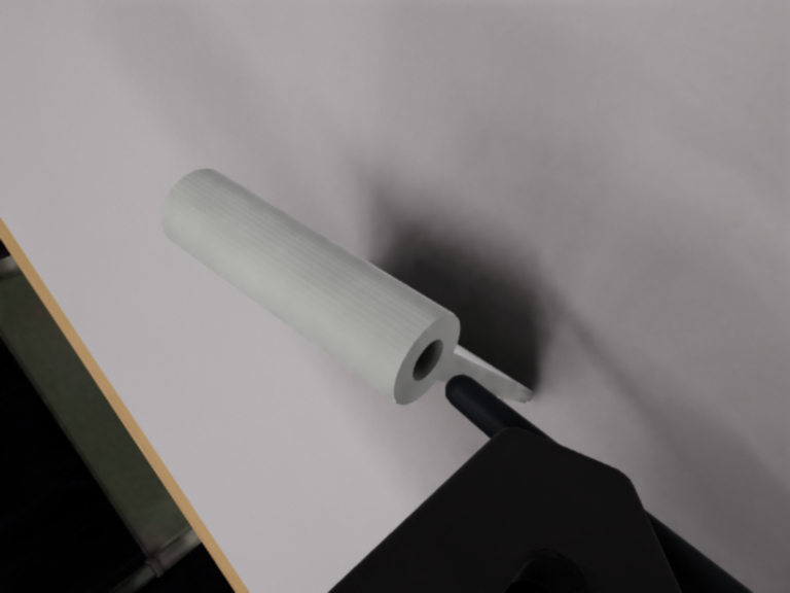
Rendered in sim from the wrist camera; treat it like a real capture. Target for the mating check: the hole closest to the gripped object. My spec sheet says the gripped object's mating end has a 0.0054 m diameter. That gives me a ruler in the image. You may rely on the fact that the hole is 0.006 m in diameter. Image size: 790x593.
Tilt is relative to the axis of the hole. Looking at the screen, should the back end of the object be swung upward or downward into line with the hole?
upward

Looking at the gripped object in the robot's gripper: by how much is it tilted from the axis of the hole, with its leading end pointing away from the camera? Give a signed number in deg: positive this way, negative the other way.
-2.9
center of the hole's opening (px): (428, 360)
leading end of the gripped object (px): (449, 381)
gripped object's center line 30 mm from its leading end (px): (667, 559)
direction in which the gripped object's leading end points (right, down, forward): [-0.71, -0.56, 0.42]
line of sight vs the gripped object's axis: 73.1 degrees
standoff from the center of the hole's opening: 4 mm
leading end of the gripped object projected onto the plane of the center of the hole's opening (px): (424, 364)
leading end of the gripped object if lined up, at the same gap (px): (453, 377)
